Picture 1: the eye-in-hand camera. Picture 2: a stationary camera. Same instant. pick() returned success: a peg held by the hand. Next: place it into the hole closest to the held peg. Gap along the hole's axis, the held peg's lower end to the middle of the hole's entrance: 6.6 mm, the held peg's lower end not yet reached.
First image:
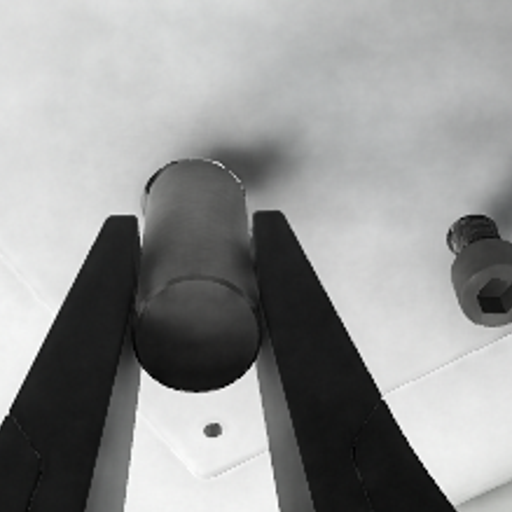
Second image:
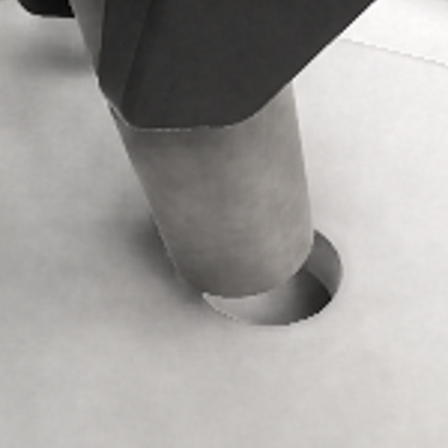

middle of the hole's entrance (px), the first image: (194, 203)
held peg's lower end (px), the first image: (196, 205)
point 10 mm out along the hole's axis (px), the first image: (195, 235)
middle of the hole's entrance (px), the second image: (268, 266)
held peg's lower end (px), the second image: (241, 237)
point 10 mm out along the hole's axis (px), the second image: (270, 204)
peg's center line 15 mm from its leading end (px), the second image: (215, 143)
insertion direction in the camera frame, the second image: [-0.09, 0.78, 0.62]
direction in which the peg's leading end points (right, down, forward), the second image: [0.07, 0.68, 0.73]
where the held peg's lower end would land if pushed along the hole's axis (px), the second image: (241, 277)
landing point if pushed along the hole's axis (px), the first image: (195, 185)
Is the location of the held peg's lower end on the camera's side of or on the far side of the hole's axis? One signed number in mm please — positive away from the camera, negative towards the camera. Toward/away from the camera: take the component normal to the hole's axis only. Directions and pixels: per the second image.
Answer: -1.8
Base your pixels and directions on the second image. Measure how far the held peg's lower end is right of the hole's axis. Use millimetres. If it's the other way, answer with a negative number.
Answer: -3.1
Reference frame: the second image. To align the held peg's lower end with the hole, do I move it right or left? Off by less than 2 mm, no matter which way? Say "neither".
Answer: right
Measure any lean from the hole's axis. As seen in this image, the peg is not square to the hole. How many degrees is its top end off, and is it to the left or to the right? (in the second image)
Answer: 9 degrees, to the left
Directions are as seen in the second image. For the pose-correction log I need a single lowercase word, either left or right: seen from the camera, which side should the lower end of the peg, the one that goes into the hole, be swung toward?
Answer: left
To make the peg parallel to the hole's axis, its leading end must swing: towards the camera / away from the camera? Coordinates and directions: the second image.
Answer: towards
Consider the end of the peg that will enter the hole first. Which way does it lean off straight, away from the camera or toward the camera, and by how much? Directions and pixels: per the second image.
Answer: Away from the camera, 8°
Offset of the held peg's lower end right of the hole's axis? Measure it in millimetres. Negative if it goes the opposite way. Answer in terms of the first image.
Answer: 0.4
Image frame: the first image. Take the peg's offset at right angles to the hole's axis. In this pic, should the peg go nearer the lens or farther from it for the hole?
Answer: Farther
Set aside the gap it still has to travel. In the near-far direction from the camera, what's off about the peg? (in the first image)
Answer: It's too near the camera.
